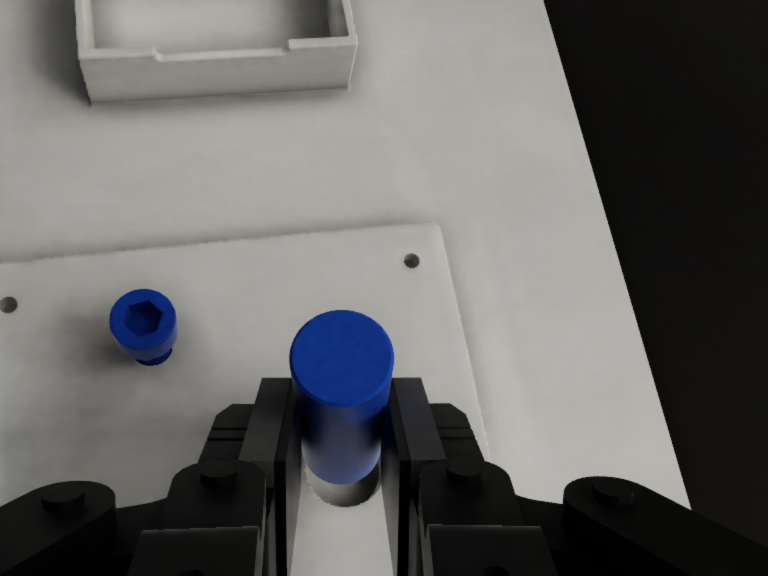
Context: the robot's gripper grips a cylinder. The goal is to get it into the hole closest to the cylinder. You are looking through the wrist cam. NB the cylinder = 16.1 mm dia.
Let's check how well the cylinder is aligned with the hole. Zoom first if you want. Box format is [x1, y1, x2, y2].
[220, 356, 440, 576]
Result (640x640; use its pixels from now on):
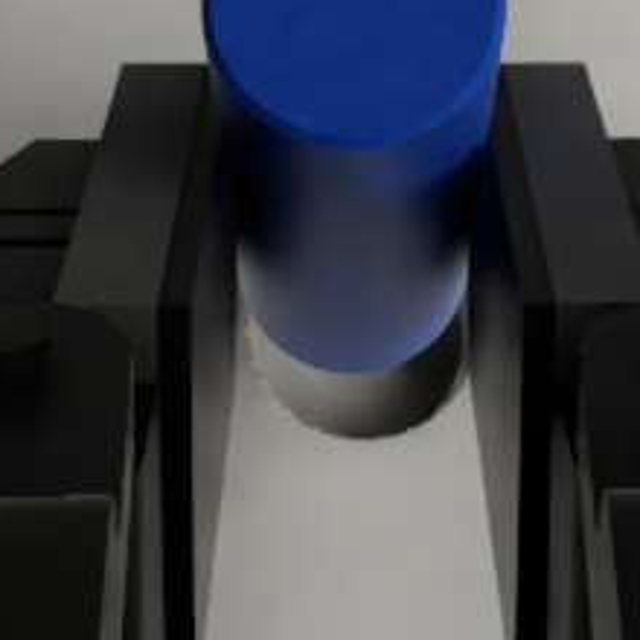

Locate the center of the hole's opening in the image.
(363, 318)

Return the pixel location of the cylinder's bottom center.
(353, 261)

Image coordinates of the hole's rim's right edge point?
(479, 322)

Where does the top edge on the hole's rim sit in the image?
(365, 202)

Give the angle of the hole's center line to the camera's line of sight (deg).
11.5°

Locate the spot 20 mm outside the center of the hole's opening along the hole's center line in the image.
(399, 269)

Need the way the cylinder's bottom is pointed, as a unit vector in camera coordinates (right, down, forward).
[-0.04, 0.44, 0.90]

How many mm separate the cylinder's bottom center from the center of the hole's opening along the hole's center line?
Can't tell exactly when looking along the axis: probably 7 to 27 mm. A side view would settle it.

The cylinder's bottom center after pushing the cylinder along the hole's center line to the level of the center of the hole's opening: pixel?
(337, 288)

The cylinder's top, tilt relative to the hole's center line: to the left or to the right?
Left

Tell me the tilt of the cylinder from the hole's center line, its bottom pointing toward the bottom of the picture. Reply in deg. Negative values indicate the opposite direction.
5.2

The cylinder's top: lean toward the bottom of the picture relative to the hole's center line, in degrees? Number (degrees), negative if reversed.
-5.2

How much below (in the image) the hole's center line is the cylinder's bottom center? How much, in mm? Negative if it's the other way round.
-2

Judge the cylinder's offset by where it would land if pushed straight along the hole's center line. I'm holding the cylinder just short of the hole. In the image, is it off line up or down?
up
